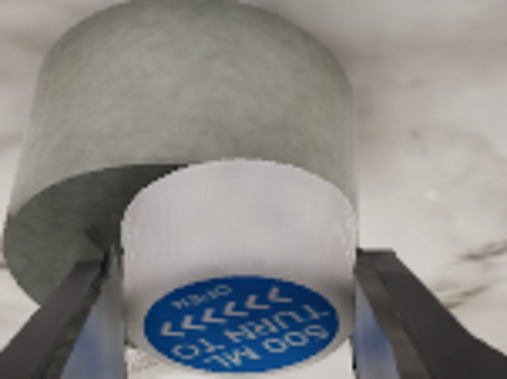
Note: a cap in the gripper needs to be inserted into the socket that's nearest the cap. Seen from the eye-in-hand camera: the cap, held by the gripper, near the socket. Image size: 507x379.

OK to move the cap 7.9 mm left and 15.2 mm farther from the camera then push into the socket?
Not yet. Tilt the cap's tail end 4 deg left, pivoting on its leading end. Then make that move, and slide it straight in.
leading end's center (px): [239, 231]
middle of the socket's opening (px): [178, 272]
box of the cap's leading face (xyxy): [121, 157, 355, 292]
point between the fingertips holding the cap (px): [237, 241]
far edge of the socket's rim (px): [176, 327]
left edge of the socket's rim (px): [68, 262]
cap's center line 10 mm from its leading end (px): [240, 294]
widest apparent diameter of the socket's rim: 221 px
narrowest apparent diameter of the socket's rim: 118 px
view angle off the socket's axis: 58 deg
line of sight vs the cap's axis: 55 deg
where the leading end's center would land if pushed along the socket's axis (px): [240, 217]
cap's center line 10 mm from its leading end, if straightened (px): [235, 295]
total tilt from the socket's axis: 4 deg
